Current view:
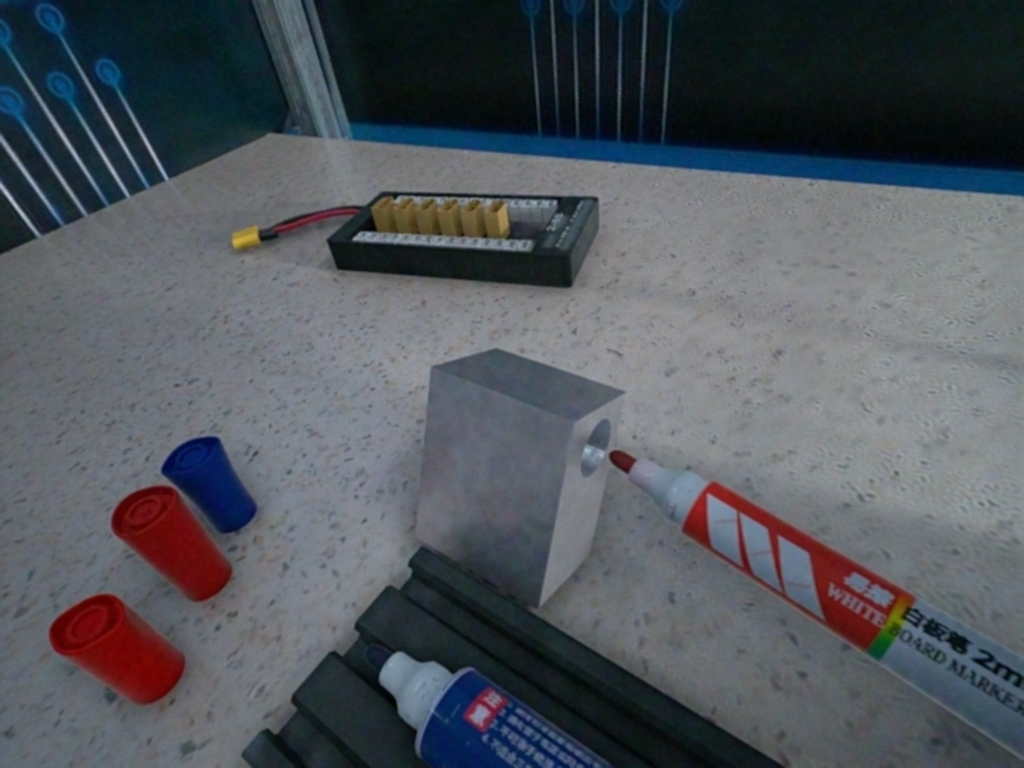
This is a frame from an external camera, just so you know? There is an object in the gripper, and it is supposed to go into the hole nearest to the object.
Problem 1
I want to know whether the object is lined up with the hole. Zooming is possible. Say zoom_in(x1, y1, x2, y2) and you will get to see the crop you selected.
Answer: zoom_in(530, 320, 860, 650)
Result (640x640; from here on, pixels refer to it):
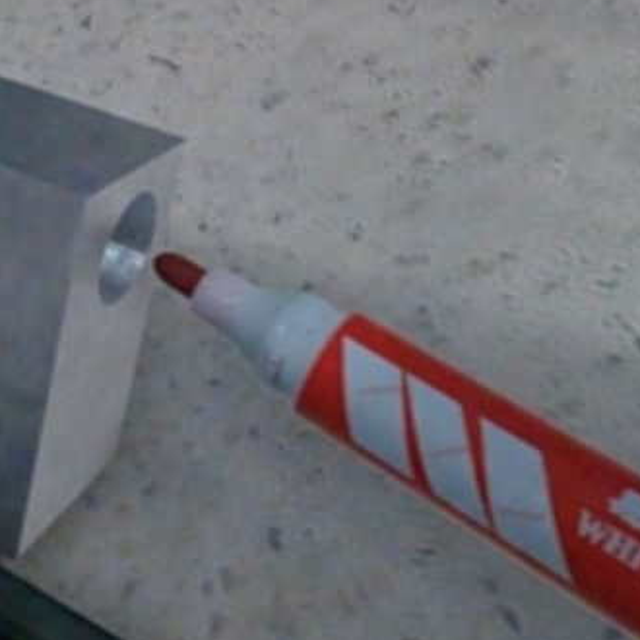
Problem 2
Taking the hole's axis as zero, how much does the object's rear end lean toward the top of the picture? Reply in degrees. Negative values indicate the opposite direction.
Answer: -9
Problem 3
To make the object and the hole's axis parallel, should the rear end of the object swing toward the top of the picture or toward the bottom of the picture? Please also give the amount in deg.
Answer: up, 9°
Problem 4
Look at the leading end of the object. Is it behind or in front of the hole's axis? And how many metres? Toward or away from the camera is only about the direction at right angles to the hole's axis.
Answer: behind, 0.0077 m
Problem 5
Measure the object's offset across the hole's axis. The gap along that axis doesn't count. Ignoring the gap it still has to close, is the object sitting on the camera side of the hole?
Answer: No
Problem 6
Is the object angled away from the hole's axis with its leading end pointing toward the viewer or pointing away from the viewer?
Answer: away
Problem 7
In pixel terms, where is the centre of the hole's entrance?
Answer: [128, 248]
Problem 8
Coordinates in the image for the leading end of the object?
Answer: [155, 258]
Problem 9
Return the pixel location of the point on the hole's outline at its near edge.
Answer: [108, 240]
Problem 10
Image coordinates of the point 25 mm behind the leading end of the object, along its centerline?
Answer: [317, 357]
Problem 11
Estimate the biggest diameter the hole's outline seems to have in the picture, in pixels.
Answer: 122 px
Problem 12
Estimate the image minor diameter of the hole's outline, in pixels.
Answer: 40 px
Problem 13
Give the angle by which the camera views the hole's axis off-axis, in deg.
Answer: 71°
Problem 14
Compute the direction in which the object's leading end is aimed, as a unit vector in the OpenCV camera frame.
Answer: [-0.72, -0.43, 0.55]
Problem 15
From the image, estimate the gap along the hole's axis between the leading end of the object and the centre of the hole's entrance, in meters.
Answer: 0.0014 m
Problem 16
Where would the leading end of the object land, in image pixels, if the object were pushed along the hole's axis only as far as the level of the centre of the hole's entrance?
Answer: [145, 254]
